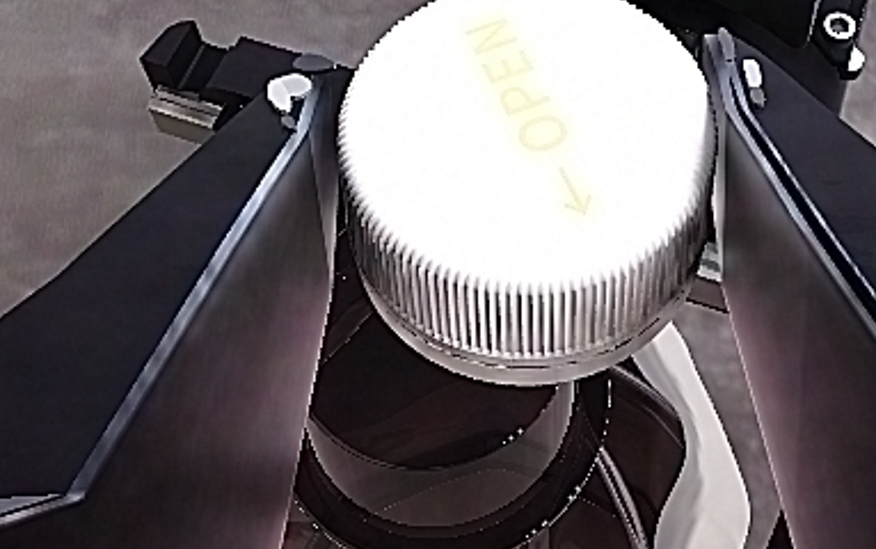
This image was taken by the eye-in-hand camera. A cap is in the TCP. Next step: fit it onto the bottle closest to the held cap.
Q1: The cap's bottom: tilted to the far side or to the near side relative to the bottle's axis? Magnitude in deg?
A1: 3° to the near side
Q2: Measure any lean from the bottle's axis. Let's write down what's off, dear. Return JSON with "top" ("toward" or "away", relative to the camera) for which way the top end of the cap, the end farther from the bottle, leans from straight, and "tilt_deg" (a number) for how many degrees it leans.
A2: {"top": "away", "tilt_deg": 3}
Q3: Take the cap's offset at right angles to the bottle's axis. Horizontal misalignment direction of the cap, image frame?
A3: right
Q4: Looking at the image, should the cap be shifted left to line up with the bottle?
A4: Yes
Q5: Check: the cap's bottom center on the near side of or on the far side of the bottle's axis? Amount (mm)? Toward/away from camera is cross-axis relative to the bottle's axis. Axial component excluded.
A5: 6 mm to the far side
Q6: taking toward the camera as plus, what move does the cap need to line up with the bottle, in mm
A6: +6 mm
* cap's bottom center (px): (529, 220)
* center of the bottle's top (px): (430, 323)
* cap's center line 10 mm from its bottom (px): (528, 153)
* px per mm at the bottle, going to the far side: 11.1
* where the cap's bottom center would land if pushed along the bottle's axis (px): (530, 250)
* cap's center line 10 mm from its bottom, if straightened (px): (527, 159)
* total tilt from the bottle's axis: 3°
